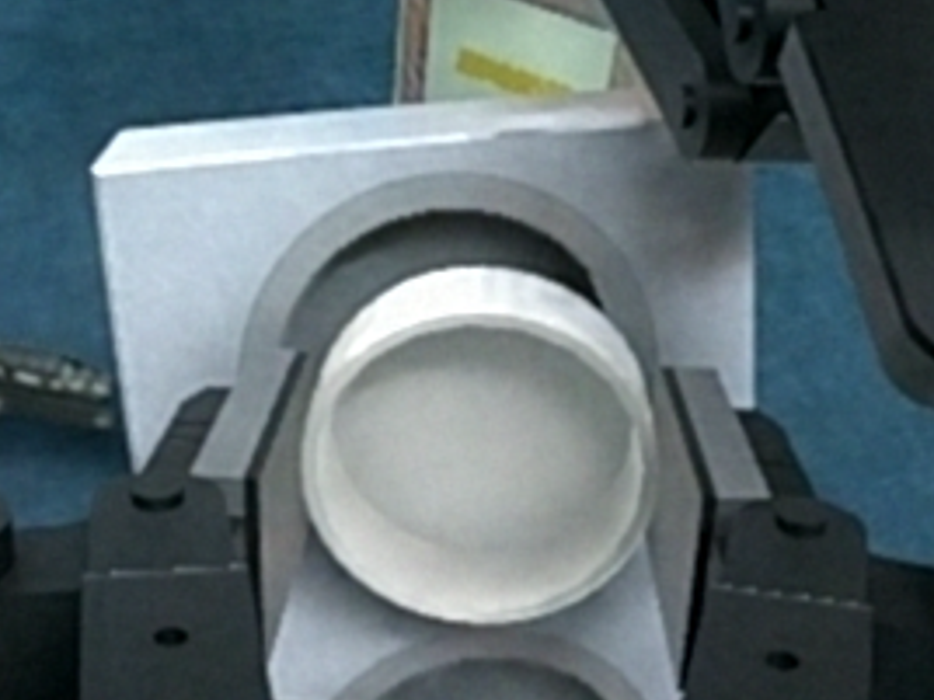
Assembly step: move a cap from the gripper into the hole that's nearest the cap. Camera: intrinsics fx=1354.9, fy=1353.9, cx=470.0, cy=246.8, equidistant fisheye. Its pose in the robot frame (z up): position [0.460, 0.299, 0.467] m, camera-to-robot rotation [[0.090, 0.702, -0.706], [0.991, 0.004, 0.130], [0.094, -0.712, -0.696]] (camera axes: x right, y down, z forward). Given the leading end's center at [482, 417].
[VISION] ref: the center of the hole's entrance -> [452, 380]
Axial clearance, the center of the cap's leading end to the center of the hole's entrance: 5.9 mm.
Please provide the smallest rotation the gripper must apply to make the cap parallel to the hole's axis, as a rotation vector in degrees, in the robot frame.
[-5, -5, 8]
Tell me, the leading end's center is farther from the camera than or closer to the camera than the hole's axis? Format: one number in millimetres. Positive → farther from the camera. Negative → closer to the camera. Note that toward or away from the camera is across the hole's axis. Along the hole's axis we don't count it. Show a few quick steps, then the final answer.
Leading end at [482, 417], hole at [452, 380]
Gap along the axis ≈ 5.9 mm
Pushed straight in, it lands at [476, 400]
Its miss has a component of 26.9 px farther from the camera
Scale that way ≈ 7.36 px/mm
Offset = 26.9 / 7.36 = 3.7 mm
Answer: +3.7
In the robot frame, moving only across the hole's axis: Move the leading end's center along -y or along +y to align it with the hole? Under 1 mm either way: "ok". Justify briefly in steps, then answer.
Move right ≈ -2.0 mm, along [-0.18, 0.94, 0.30]
Move farther from the camera ≈ -3.7 mm, along [0.48, 0.35, -0.81]
y: -2.0 × 0.94 + -3.7 × 0.35 = -3.2 mm
Answer: -y
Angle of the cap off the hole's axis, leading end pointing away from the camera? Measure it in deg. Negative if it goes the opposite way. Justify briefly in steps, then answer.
Leading end at [482, 417]
10 mm back along its center line: [479, 454]
If it were straight, that would be at [493, 448]
The difference has a component of 2.2 px farther from the camera
At about 7.85 px/mm, that's 2.2 / 7.85 = 0.3 mm
Its tail end leans asin(0.3 / 10) = 2° that way, so its leading end points closer to the camera
Answer: -2
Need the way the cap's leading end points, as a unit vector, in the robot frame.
[-0.89, 0.16, -0.43]
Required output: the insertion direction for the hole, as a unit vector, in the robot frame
[-0.86, 0.00, -0.51]
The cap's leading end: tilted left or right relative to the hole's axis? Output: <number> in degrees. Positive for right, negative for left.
+10
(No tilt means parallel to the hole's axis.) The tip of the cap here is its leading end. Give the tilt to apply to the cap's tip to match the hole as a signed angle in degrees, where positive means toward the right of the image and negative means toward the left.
-10°
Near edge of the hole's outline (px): [393, 217]
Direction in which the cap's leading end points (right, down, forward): [0.03, -0.32, 0.95]
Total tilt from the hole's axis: 10 deg
